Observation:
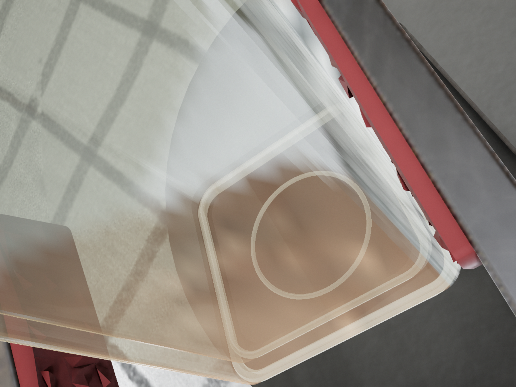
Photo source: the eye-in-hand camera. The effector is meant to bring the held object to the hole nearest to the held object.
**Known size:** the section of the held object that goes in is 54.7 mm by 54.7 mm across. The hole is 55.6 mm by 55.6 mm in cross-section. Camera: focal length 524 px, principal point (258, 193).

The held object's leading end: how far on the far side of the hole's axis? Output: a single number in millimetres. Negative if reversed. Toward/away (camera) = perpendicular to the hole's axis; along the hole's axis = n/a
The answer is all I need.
+4
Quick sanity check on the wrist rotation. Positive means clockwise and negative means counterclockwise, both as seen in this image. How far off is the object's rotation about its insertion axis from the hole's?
5.7°
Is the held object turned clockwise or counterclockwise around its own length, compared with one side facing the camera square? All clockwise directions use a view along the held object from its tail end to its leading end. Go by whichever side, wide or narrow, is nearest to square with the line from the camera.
clockwise
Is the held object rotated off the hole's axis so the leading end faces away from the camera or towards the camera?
towards
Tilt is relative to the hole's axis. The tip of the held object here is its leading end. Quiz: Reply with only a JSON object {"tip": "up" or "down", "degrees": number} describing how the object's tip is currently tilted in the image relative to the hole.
{"tip": "down", "degrees": 14.6}
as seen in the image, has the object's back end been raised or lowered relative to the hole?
it's been raised.
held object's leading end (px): (308, 232)
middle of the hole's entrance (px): (364, 168)
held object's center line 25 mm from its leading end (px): (246, 188)
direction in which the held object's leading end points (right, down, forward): [0.55, 0.40, 0.73]
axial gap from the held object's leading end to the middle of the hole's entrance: 11 mm
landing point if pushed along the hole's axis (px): (327, 235)
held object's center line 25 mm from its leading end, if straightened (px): (251, 225)
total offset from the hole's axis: 19 mm
